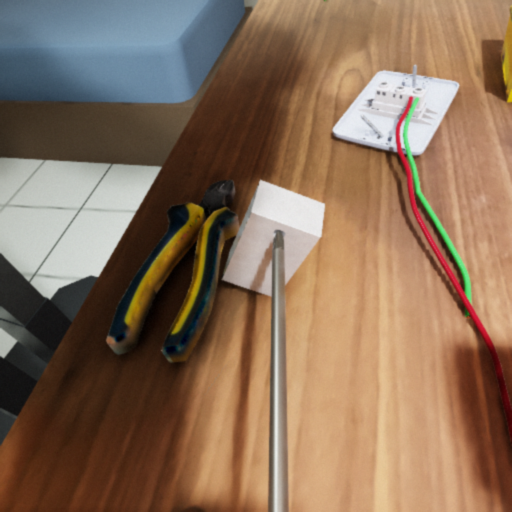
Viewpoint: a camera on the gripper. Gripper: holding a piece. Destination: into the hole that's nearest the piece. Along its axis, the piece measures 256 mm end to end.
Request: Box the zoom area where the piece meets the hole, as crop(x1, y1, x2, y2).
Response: crop(210, 180, 310, 280)
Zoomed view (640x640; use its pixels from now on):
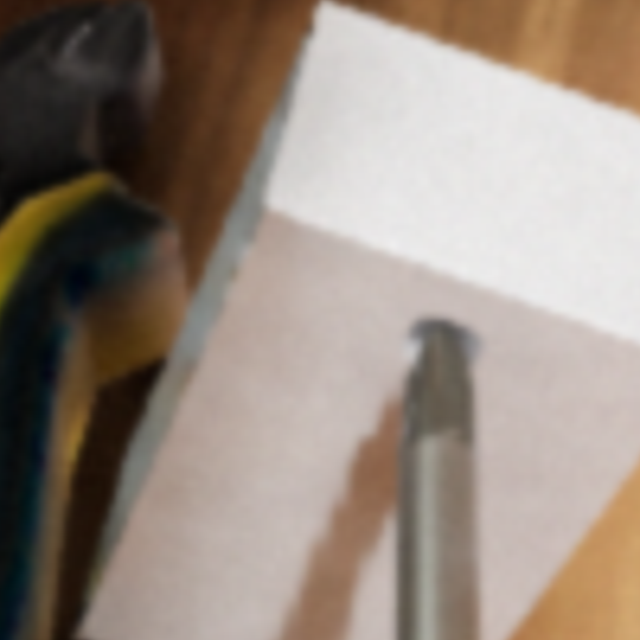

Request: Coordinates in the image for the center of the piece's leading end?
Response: [438, 330]

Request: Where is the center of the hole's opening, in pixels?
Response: [442, 346]

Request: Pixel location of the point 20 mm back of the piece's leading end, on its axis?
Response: [437, 513]

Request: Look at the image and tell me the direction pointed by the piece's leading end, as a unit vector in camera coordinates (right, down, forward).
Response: [0.04, -0.71, 0.71]

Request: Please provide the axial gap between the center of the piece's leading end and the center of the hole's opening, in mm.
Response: 3.1 mm

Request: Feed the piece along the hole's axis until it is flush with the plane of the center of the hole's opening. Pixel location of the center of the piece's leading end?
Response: [444, 302]

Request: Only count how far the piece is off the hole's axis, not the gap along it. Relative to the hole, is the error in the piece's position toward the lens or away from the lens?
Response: Toward the lens

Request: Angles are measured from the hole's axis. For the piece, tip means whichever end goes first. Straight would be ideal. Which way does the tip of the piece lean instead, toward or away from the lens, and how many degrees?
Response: Away from the lens, 8°

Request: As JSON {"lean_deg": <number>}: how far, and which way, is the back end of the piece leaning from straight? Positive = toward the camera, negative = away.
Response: {"lean_deg": 8}

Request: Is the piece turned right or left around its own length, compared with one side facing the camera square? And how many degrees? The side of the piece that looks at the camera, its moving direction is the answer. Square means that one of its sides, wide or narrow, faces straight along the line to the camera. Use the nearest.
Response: Can't tell exactly from this view: probably between 3 degrees left and 33 degrees right. I'd look again from closer, or from another side.

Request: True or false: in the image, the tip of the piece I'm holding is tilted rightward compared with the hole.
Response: False
